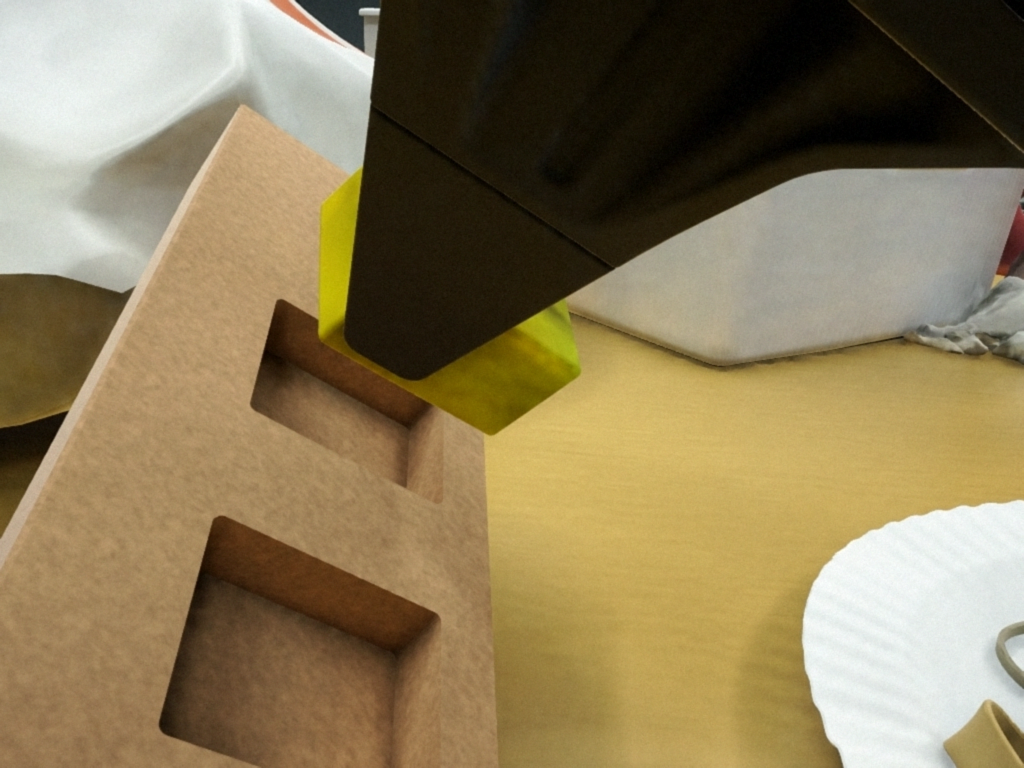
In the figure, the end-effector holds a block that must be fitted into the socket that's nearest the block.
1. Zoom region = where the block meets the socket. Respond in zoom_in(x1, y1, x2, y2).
zoom_in(50, 100, 570, 620)
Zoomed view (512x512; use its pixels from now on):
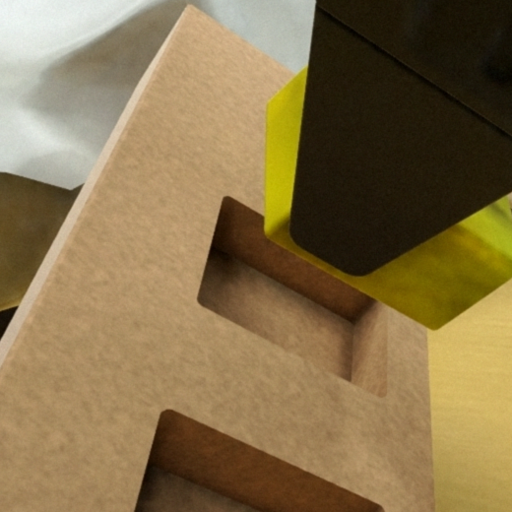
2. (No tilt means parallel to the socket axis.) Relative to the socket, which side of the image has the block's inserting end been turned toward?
Left
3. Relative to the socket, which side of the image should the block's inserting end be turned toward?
Right
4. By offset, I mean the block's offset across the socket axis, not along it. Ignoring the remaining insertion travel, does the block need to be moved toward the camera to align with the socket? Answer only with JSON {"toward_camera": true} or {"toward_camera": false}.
{"toward_camera": false}
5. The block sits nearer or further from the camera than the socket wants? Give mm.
Nearer, 5.4 mm.
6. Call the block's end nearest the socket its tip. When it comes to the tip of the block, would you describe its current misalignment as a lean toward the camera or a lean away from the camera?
Away
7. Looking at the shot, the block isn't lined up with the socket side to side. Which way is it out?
Left
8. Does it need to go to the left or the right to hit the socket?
right
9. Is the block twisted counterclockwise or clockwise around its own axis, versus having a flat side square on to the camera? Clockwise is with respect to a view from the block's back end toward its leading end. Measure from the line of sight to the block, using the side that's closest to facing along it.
Counterclockwise
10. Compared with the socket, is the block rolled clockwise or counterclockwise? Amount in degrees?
Counterclockwise, 10.4 degrees
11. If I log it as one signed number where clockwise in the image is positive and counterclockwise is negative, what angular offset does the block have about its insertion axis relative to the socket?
-10.4°
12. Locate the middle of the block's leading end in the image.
(349, 219)
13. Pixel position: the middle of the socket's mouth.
(303, 293)
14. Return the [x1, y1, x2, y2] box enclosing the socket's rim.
[193, 193, 388, 401]
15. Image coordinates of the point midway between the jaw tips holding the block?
(342, 180)
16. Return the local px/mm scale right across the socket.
6.2
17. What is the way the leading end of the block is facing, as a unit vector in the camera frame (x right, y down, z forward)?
[-0.72, 0.51, 0.46]
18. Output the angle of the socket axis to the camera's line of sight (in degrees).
56.2 degrees
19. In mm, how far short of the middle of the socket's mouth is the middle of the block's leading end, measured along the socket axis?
18.8 mm
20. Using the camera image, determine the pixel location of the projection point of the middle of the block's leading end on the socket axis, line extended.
(370, 215)
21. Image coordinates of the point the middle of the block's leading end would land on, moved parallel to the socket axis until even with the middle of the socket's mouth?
(280, 300)
